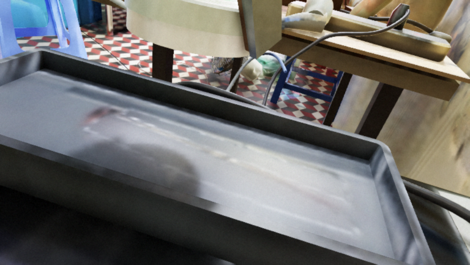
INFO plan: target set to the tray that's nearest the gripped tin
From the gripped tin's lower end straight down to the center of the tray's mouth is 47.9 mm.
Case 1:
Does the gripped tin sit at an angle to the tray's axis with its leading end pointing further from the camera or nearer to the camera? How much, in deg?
Nearer, 4°
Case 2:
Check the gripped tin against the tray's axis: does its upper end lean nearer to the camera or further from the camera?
Further
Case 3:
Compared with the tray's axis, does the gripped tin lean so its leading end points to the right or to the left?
Left
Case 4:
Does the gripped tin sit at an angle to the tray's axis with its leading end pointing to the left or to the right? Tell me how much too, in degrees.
Left, 3°
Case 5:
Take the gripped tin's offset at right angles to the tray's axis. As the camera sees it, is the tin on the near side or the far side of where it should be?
the far side
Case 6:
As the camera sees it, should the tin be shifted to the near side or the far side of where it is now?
the near side
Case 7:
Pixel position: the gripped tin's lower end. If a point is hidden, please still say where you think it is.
(193, 36)
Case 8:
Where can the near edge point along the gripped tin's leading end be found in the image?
(193, 53)
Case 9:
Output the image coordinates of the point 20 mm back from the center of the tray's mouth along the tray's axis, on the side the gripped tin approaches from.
(176, 93)
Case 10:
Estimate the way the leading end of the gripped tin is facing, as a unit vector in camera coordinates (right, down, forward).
[-0.21, 0.85, 0.48]
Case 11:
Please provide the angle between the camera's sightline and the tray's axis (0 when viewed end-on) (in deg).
57°
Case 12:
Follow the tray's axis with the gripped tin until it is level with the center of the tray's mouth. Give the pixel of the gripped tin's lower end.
(184, 122)
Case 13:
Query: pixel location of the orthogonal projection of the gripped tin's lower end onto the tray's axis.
(180, 37)
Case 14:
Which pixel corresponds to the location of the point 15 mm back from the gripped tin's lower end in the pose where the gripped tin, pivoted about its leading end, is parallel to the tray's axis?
(196, 2)
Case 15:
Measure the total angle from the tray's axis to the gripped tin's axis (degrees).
5°
